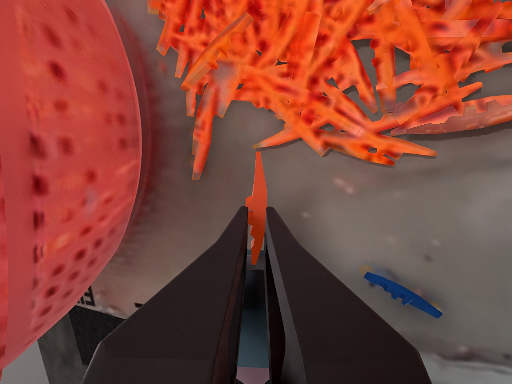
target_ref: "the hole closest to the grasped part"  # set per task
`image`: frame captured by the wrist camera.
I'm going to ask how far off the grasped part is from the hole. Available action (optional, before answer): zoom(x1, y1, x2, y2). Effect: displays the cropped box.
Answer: zoom(230, 190, 330, 290)
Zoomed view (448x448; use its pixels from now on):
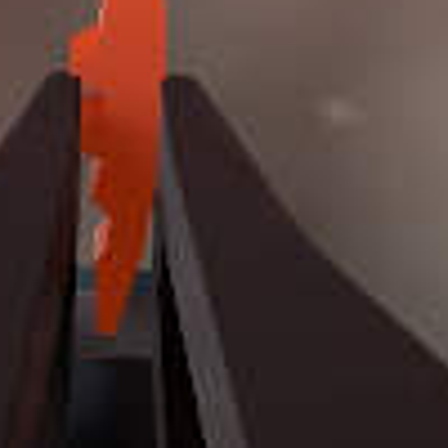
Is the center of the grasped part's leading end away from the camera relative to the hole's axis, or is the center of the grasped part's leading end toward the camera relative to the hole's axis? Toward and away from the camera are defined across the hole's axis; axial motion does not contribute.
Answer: toward
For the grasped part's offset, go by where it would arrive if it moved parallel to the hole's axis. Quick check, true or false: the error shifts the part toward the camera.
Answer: True
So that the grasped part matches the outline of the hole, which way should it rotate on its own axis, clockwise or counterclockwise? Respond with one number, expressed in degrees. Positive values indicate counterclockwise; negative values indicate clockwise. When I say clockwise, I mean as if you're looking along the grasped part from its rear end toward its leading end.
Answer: -2
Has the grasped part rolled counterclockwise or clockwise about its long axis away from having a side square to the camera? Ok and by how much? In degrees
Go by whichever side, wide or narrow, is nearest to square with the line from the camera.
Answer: counterclockwise, 2°
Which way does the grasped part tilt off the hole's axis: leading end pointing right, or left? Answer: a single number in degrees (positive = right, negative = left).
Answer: 0
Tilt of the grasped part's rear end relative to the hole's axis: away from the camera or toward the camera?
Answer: away
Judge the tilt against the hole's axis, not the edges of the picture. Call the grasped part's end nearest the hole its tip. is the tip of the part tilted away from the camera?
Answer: no
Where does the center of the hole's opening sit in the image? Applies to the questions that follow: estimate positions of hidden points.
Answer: (109, 324)
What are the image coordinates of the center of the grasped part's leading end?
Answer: (106, 316)
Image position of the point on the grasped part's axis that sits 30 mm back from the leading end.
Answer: (124, 36)
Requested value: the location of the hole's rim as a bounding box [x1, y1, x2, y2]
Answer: [52, 292, 163, 357]
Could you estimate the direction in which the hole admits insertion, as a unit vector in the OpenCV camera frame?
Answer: [-0.04, 0.84, 0.54]
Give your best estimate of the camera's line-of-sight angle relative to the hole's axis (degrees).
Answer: 44°
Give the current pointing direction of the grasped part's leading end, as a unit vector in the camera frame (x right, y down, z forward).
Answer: [-0.06, 0.91, 0.40]
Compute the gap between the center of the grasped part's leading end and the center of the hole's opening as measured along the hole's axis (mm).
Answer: 3 mm
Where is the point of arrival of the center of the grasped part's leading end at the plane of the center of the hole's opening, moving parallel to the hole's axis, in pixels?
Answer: (105, 339)
